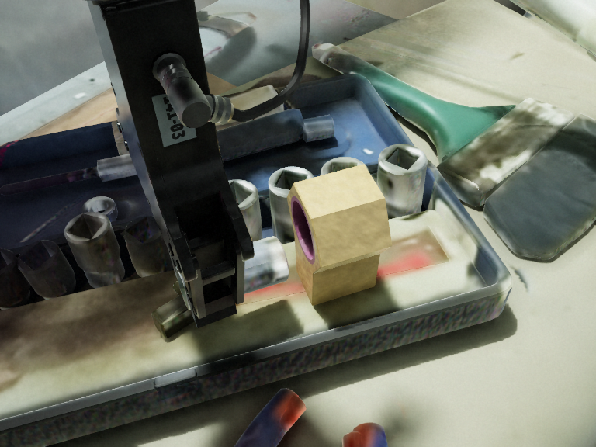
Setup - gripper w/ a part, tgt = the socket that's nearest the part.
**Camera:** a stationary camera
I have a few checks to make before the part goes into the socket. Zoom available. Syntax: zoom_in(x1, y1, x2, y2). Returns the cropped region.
zoom_in(180, 170, 360, 350)
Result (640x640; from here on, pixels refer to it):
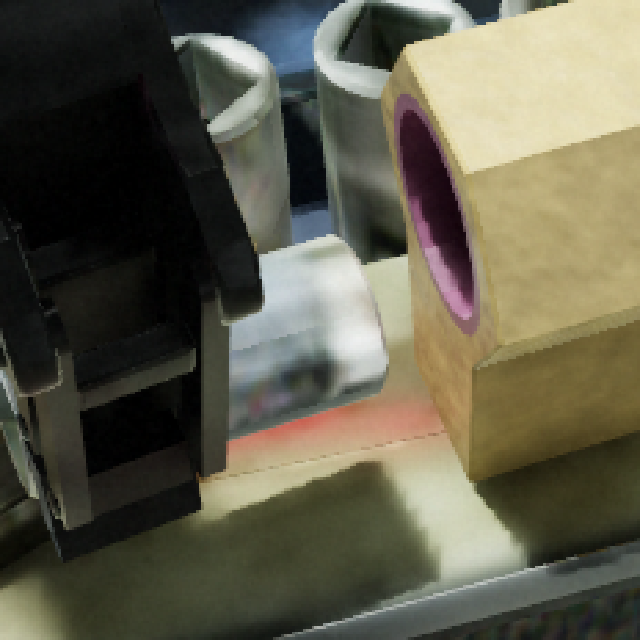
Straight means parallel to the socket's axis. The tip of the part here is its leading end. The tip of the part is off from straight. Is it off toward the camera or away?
away
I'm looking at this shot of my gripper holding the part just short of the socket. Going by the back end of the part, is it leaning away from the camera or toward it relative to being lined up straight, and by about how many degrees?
Toward the camera, 5°
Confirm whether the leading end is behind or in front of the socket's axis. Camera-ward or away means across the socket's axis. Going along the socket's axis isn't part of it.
behind
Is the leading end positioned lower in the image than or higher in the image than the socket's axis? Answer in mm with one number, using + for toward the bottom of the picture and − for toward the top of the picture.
9
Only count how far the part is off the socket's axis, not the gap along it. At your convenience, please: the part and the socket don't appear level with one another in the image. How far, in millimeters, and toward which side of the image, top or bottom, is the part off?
Toward the bottom, 9 mm
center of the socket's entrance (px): (436,214)
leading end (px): (358,313)
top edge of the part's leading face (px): (335,233)
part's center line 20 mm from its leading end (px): (207,359)
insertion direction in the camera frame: [0.94, -0.27, 0.21]
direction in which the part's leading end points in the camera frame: [0.92, -0.26, 0.30]
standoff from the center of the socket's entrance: 11 mm
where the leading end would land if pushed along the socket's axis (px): (444,288)
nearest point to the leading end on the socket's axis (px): (348,239)
